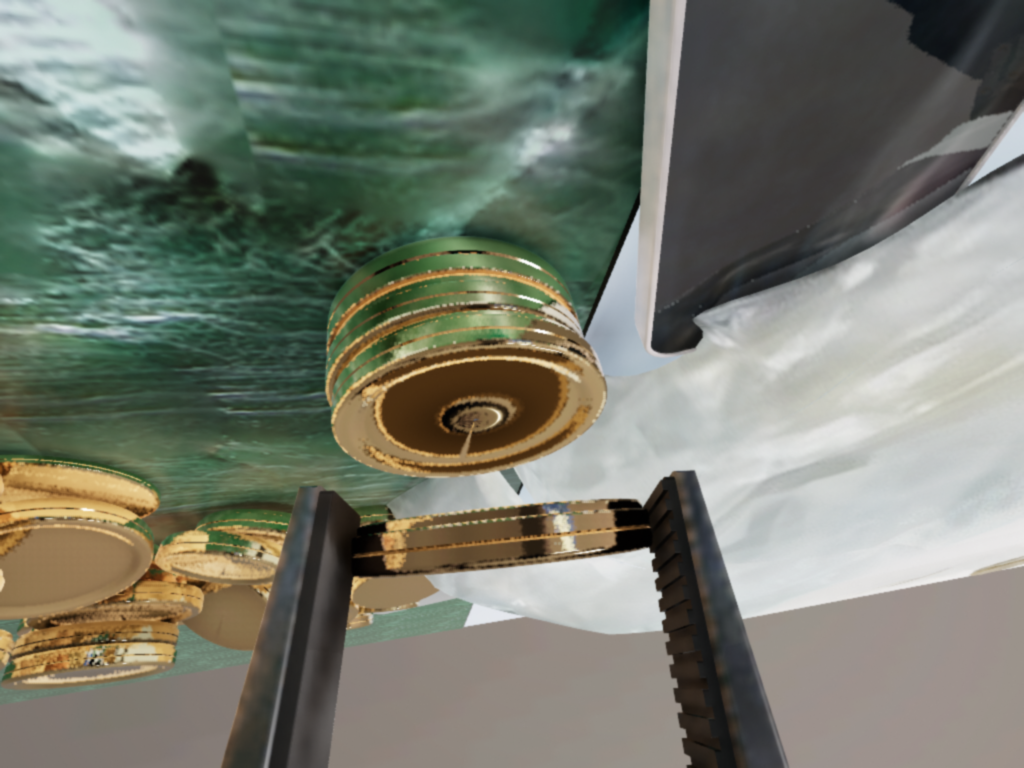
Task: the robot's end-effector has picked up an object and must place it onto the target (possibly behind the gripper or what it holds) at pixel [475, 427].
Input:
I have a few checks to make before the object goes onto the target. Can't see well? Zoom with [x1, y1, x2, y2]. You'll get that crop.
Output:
[250, 190, 820, 760]
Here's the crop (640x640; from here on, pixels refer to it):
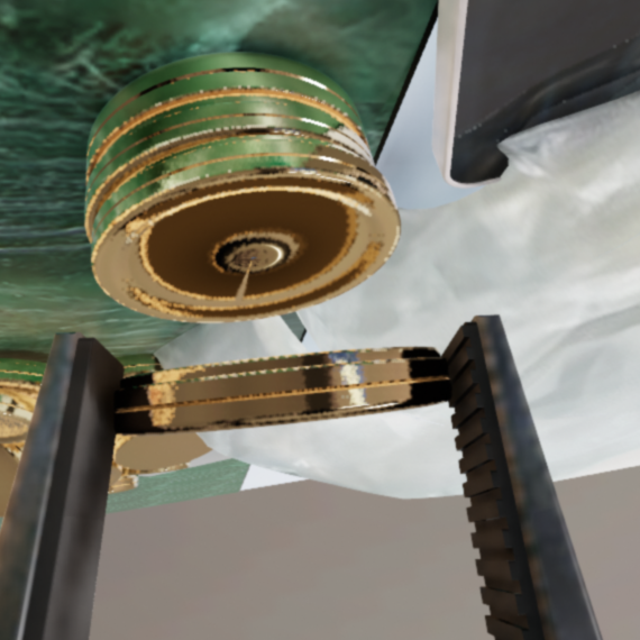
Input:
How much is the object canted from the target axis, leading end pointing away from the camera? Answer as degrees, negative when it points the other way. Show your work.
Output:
If it were straight, the object would be seen about 74° from end-on
It's seen about 87° from end-on
Its rear end leans 87 - 74 = 13° farther from the camera, so its leading end points closer to the camera
Answer: -13
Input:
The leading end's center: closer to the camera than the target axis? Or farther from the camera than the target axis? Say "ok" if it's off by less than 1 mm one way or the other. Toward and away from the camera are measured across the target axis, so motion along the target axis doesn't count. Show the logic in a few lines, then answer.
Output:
Leading end at [281, 366], target at [253, 266]
Gap along the axis ≈ 23.3 mm
Pushed straight on, it lands at [267, 275]
Its miss has a component of 11.9 px farther from the camera
Scale that way ≈ 1.78 px/mm
Offset = 11.9 / 1.78 = 6.7 mm
Answer: Farther
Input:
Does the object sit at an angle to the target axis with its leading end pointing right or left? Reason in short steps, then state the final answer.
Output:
Leading end at [281, 366]
10 mm back along its center line: [285, 411]
If it were straight, that would be at [288, 410]
The difference has a component of 3.1 px left
At about 4.48 px/mm, that's 3.1 / 4.48 = 0.7 mm
Its rear end leans asin(0.7 / 10) = 4° that way, so its leading end points right
Answer: Right
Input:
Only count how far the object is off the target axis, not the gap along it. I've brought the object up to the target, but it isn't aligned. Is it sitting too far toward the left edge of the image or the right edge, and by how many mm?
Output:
The right edge, 3.1 mm
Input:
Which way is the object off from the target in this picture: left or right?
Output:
right
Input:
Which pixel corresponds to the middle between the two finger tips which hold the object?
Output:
[278, 299]
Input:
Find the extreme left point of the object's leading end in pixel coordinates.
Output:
[125, 381]
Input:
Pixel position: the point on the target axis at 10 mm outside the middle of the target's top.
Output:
[259, 304]
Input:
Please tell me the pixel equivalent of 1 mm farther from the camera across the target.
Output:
1.9
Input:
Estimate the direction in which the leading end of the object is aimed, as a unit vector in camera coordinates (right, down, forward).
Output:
[-0.10, -0.95, 0.31]
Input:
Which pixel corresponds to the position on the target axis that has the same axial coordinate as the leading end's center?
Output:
[267, 359]
